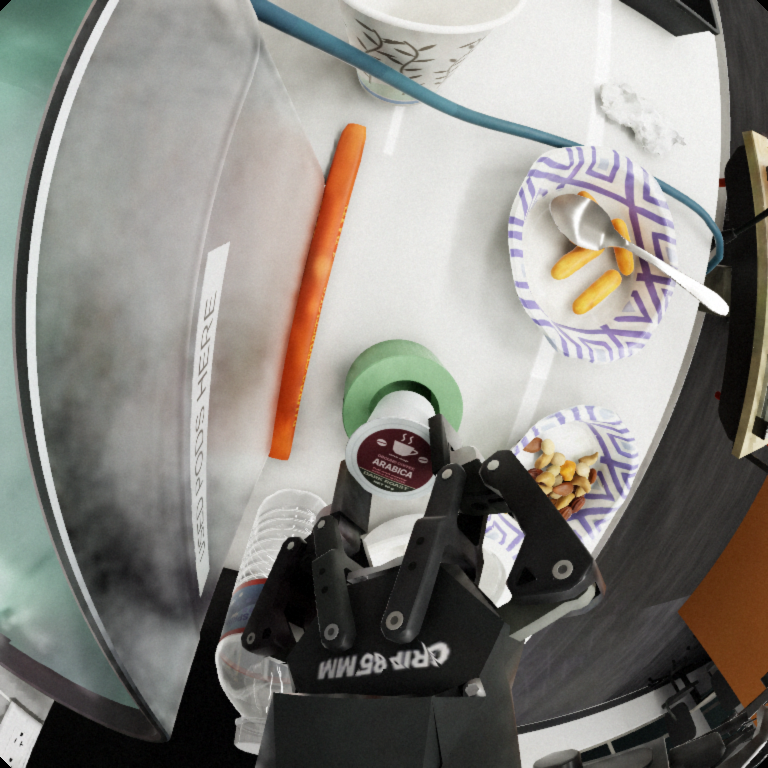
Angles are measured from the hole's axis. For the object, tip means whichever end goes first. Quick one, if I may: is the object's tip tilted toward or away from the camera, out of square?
Toward
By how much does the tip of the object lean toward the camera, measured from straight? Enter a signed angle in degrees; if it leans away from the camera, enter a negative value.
2°
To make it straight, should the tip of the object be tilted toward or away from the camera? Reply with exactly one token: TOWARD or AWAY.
AWAY
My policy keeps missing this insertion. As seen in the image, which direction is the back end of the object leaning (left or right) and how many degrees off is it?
Left, 13 degrees
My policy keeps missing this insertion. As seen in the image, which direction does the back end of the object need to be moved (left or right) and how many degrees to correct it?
Right, 13 degrees
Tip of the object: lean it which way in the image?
Left
